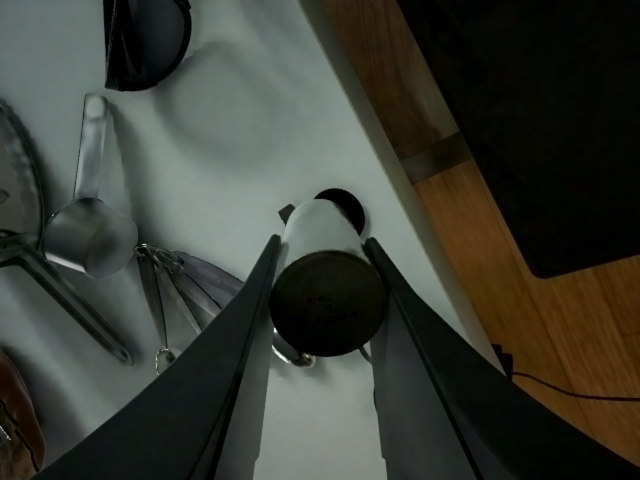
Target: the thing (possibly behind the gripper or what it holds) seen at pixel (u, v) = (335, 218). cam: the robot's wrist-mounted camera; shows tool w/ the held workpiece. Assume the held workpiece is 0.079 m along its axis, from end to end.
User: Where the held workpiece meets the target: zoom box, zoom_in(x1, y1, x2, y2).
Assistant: zoom_in(130, 150, 460, 480)
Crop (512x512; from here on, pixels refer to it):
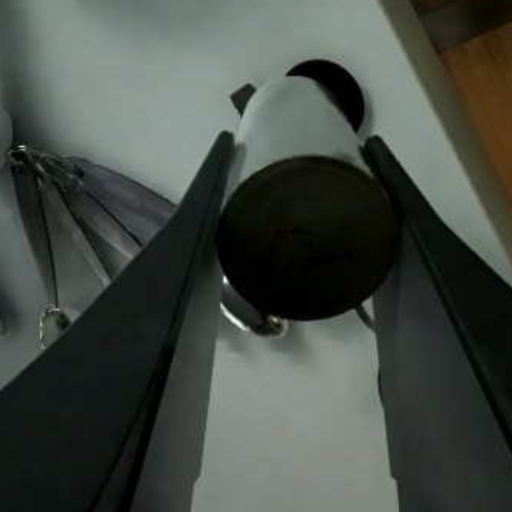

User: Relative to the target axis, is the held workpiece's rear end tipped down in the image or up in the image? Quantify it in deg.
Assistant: Up, 3°

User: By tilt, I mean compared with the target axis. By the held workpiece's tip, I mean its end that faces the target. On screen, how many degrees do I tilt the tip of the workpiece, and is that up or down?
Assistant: 3°, up

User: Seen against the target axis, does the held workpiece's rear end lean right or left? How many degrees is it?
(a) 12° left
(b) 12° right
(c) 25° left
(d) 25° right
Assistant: d

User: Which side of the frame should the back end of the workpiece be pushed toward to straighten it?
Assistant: Left
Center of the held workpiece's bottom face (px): (293, 127)
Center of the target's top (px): (319, 105)
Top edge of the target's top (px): (319, 59)
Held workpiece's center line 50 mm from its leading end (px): (300, 184)
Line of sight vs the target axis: 26°
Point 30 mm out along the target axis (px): (284, 129)
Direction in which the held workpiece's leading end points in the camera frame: [-0.03, -0.28, 0.96]
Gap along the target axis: 27.6 mm
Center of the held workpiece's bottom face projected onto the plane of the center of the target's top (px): (324, 105)
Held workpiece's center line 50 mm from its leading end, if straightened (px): (207, 187)
